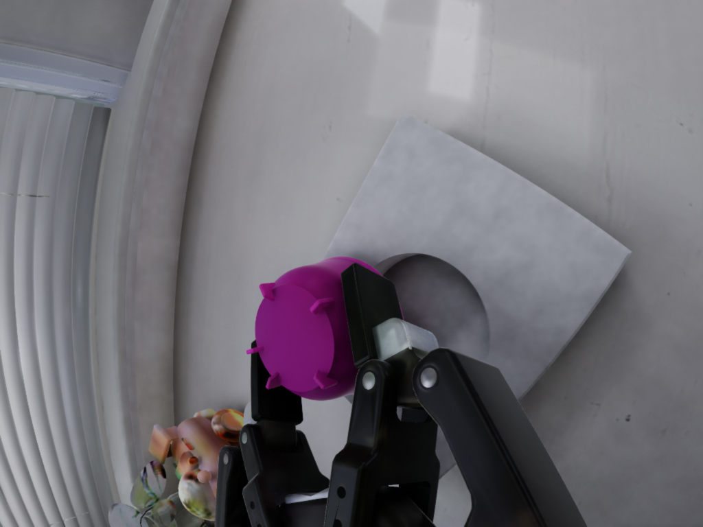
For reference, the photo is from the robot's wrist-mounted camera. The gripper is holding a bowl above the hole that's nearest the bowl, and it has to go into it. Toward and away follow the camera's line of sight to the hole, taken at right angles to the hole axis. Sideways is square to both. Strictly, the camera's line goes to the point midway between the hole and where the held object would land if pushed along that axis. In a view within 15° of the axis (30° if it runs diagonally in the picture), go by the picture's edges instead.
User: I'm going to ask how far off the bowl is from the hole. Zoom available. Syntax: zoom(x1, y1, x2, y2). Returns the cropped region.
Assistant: zoom(210, 137, 600, 527)
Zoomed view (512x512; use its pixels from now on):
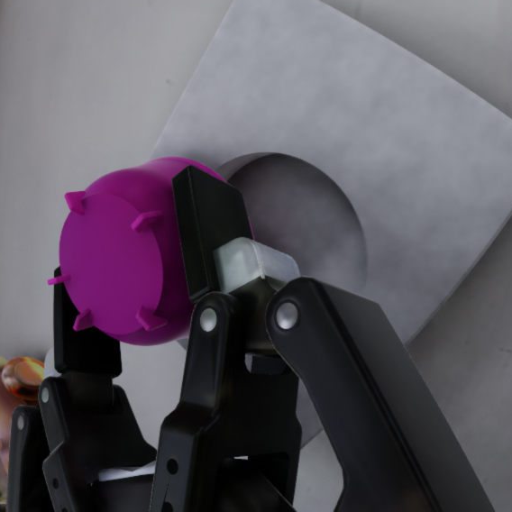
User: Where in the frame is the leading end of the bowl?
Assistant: [173, 248]
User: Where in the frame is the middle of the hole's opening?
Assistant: [264, 256]
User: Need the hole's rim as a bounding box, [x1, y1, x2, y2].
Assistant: [179, 152, 366, 353]
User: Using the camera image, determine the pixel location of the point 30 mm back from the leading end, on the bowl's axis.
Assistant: [109, 264]
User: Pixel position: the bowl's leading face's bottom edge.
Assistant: [201, 335]
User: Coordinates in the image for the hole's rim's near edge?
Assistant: [360, 223]
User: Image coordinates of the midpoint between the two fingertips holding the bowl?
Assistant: [136, 222]
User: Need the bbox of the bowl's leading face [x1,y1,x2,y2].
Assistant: [107, 157, 256, 336]
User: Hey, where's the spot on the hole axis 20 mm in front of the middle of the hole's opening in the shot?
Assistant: [233, 269]
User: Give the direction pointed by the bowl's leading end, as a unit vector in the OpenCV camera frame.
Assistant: [0.57, -0.01, 0.82]
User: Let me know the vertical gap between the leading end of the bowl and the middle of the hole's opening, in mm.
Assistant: 7 mm
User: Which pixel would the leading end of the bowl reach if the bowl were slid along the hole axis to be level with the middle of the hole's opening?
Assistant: [186, 245]
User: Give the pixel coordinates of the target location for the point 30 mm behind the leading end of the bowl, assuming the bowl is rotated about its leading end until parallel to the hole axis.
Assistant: [110, 265]
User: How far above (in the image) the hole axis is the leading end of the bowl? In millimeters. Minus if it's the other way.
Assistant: 11
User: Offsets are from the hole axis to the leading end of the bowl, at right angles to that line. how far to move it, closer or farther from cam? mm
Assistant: closer, 27 mm
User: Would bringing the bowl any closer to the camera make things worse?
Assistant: No
